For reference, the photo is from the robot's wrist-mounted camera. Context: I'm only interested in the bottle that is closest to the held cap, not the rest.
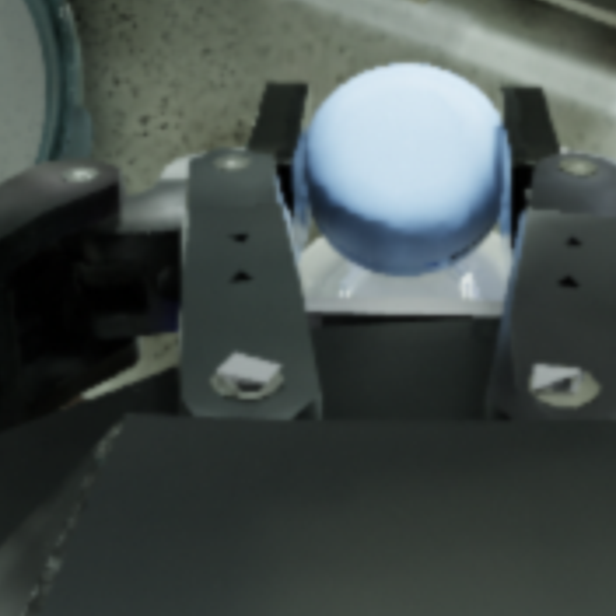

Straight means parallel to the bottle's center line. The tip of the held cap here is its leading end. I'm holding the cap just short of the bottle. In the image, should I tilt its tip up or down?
Up
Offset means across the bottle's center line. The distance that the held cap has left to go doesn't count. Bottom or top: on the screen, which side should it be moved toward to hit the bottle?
bottom
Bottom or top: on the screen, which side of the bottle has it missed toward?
top
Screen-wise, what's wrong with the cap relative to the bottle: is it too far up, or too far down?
It's too far up on the screen.
